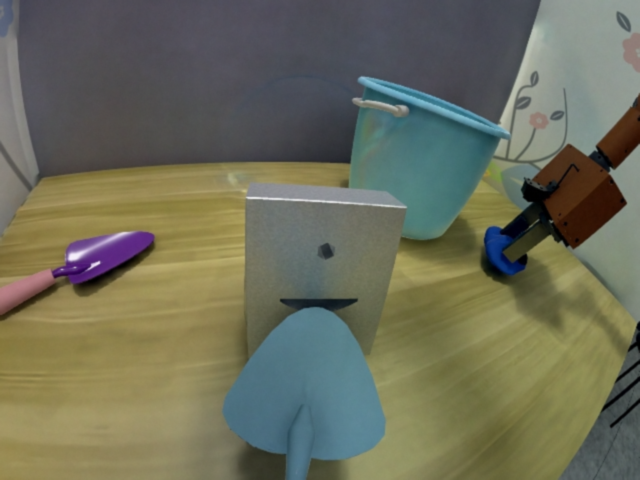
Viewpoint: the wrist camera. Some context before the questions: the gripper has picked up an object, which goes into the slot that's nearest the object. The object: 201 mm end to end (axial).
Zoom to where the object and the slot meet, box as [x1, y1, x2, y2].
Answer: [250, 240, 470, 460]
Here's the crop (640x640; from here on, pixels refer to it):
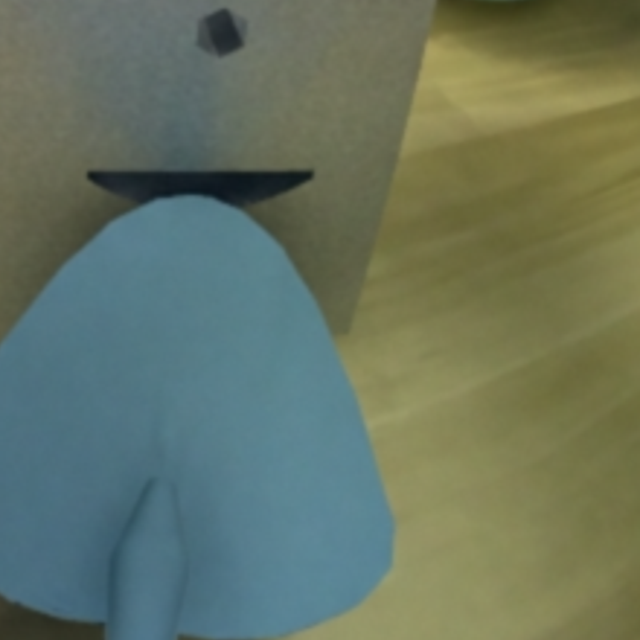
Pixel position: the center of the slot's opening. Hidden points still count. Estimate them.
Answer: (201, 192)
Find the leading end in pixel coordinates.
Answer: (201, 198)
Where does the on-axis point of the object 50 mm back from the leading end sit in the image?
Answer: (172, 410)
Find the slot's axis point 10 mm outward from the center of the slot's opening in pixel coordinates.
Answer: (208, 221)
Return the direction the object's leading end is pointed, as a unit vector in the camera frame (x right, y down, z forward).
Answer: [0.09, -0.57, 0.82]
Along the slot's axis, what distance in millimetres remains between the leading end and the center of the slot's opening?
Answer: 2.0 mm
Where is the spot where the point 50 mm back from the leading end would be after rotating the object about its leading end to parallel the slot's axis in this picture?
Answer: (247, 379)
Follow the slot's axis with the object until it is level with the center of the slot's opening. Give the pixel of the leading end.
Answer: (199, 192)
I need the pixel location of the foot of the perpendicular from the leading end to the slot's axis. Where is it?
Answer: (202, 198)
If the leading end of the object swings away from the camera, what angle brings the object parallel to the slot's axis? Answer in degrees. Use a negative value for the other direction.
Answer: 8
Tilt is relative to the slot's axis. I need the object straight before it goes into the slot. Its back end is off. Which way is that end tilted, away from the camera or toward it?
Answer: Away from the camera.
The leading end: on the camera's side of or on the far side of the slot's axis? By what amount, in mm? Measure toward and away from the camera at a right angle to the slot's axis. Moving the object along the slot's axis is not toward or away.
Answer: Camera's side, 0.1 mm
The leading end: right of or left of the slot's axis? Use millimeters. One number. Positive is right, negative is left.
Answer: -0.4
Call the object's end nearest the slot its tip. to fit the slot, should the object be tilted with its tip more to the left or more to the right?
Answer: left
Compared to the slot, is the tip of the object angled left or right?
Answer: Right.
